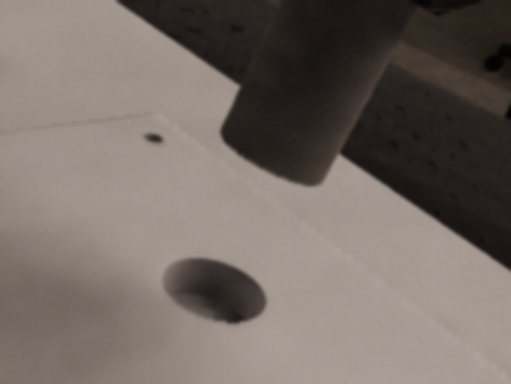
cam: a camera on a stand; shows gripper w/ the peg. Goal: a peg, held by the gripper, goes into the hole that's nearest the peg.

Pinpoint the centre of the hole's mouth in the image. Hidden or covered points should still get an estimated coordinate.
(214, 288)

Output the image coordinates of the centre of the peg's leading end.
(270, 159)

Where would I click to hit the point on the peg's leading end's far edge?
(272, 146)

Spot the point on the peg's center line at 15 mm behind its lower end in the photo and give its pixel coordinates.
(322, 54)

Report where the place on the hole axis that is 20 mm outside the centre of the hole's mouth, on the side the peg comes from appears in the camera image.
(250, 175)

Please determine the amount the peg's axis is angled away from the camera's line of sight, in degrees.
78

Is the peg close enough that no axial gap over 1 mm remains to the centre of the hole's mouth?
No

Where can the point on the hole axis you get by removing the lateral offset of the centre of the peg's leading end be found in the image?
(260, 147)

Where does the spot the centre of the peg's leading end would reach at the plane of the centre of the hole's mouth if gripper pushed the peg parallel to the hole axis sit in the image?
(222, 301)

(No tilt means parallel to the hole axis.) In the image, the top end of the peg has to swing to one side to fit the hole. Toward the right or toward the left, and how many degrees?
Toward the left, 8°

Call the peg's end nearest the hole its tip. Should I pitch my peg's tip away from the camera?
Yes.

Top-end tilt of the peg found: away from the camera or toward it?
The top end is tilted 11° away from the camera.

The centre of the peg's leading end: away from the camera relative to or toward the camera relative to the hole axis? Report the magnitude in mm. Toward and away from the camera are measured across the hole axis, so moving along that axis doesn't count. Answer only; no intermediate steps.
2.9 mm toward
